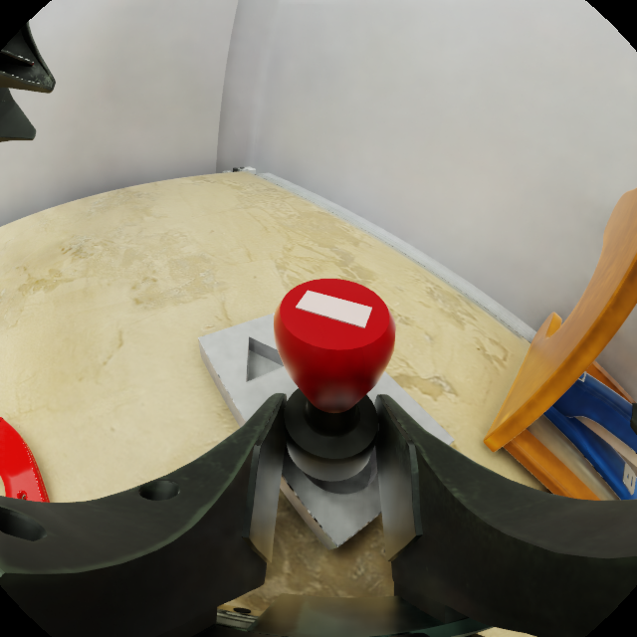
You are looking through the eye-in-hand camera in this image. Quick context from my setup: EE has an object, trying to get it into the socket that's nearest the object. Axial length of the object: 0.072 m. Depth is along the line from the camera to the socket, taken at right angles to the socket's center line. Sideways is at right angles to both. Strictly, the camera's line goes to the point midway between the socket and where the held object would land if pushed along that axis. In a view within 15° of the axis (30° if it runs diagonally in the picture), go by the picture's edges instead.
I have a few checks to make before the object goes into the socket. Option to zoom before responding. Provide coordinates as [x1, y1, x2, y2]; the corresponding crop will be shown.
[180, 270, 490, 580]
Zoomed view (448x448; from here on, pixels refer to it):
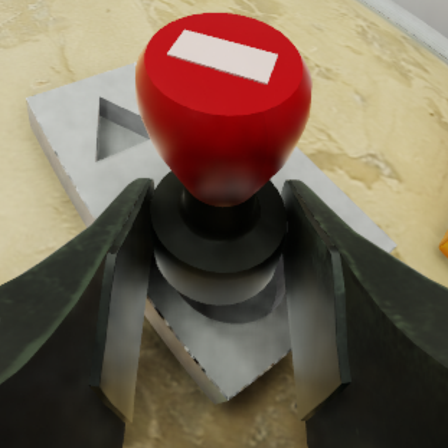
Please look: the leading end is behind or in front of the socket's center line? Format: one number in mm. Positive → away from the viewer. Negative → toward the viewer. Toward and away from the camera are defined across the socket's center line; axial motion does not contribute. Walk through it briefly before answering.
Leading end at (215, 248), socket at (228, 263)
Gap along the axis ≈ 4.9 mm
Pushed straight in, it lands at (212, 254)
Its miss has a component of 0.7 px away from the viewer
Scale that way ≈ 2.8 px/mm
Offset = 0.7 / 2.8 = 0.2 mm
Answer: 0.2
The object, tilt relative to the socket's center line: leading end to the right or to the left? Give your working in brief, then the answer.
Leading end at (215, 248)
50 mm back along its center line: (214, 140)
If it were straight, that would be at (263, 147)
The difference has a component of 46.3 px to the left
At about 4.71 px/mm, that's 46.3 / 4.71 = 9.8 mm
Its rear end leans asin(9.8 / 50) = 11° that way, so its leading end points to the right
Answer: right
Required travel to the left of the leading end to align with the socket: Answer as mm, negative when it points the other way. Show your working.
Leading end at (215, 248), socket at (228, 263)
Gap along the axis ≈ 4.9 mm
Pushed straight in, it lands at (212, 254)
Its miss has a component of 19.1 px to the left
Scale that way ≈ 3.18 px/mm
Offset = 19.1 / 3.18 = 6.0 mm
Answer: -6.0
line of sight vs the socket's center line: 27°
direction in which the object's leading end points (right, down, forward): [0.03, 0.78, 0.62]
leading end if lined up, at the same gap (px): (232, 257)
